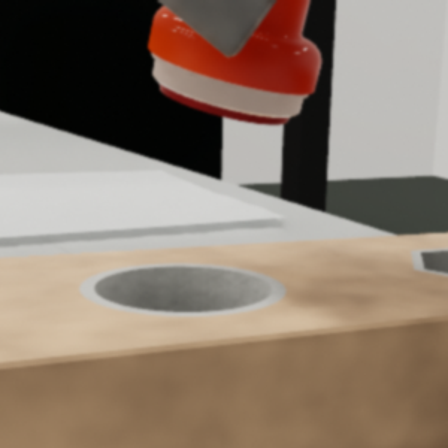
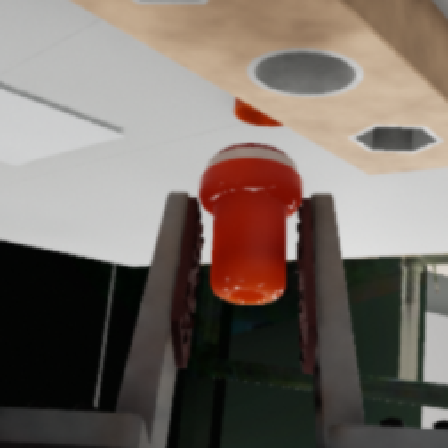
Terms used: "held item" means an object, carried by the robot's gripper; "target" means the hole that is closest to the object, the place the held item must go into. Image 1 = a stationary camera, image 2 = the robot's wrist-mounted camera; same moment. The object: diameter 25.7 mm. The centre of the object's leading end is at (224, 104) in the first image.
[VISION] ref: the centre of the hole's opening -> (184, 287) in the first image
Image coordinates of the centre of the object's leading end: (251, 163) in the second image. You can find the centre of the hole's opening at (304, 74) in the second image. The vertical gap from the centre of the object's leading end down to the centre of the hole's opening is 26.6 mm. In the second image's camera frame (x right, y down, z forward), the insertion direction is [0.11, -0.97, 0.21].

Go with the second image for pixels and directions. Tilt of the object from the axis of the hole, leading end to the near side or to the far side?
Far side
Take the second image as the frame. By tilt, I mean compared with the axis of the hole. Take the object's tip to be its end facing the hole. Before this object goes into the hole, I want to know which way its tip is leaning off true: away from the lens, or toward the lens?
Away from the lens
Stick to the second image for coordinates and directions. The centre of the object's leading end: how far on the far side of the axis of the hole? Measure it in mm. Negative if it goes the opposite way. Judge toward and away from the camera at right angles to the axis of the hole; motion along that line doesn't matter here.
-2.8
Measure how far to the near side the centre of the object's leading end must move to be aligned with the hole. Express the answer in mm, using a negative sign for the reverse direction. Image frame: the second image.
-2.8
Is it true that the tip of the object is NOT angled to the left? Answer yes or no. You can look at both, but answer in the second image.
no
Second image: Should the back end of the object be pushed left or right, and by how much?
Left, 3°
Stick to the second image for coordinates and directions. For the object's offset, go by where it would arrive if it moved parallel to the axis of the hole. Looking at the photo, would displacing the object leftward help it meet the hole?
No
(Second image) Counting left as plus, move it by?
-11.6 mm
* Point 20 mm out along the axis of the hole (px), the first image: (185, 154)
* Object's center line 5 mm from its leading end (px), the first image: (231, 72)
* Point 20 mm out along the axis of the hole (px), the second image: (298, 146)
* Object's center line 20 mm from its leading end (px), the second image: (249, 235)
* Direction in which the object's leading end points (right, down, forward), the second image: [0.06, -0.90, 0.42]
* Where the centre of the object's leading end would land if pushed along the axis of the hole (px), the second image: (260, 67)
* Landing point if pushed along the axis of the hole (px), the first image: (221, 271)
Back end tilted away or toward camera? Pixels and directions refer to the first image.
toward
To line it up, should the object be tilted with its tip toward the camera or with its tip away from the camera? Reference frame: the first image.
Tilt it 7° with its tip toward the camera.
